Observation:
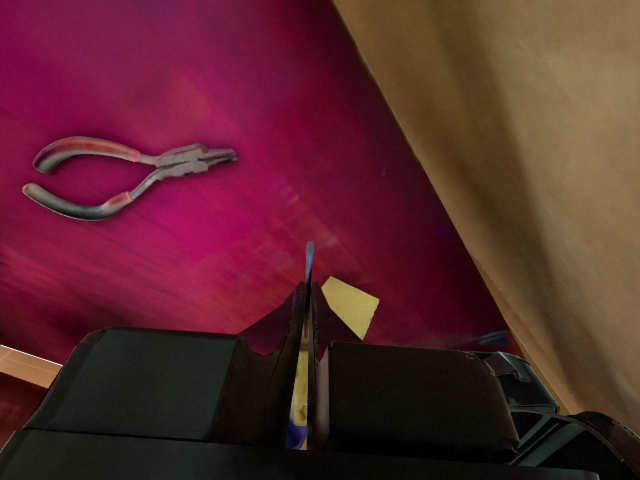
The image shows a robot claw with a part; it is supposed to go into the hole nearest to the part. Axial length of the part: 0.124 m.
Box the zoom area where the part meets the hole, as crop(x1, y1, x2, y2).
crop(230, 310, 380, 460)
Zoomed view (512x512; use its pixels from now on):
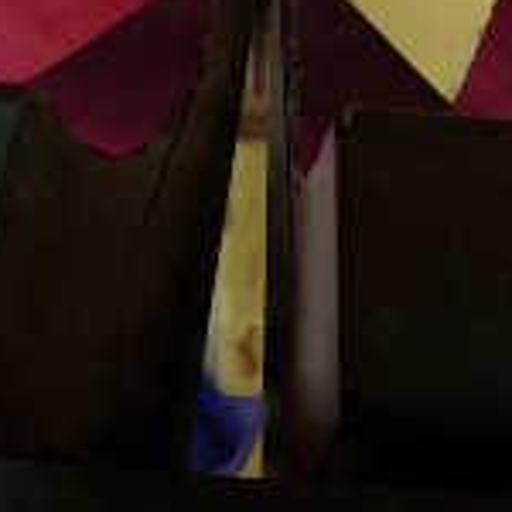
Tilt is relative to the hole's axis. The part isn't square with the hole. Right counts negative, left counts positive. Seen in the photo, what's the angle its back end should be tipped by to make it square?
-6.9°
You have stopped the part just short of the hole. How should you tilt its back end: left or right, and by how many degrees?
Right, 6.9°
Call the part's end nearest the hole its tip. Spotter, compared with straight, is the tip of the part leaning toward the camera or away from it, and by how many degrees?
Toward the camera, 9.0°
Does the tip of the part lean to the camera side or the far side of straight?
It leans to the camera side, by 9.0°.
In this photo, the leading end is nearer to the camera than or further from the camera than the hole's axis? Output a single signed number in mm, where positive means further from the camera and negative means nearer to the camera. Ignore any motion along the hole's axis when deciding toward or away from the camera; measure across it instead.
8.7
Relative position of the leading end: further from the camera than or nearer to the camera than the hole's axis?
Further
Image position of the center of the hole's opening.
(188, 396)
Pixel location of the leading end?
(244, 353)
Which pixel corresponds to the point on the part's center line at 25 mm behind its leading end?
(248, 265)
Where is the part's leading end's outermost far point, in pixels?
(254, 310)
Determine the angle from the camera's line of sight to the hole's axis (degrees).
20.1
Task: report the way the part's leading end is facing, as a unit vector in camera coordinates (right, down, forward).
[-0.06, 0.88, 0.48]
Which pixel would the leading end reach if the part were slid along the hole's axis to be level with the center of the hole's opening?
(243, 357)
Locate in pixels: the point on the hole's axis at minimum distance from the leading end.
(188, 392)
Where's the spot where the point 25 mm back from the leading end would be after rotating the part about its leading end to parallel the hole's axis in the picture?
(260, 291)
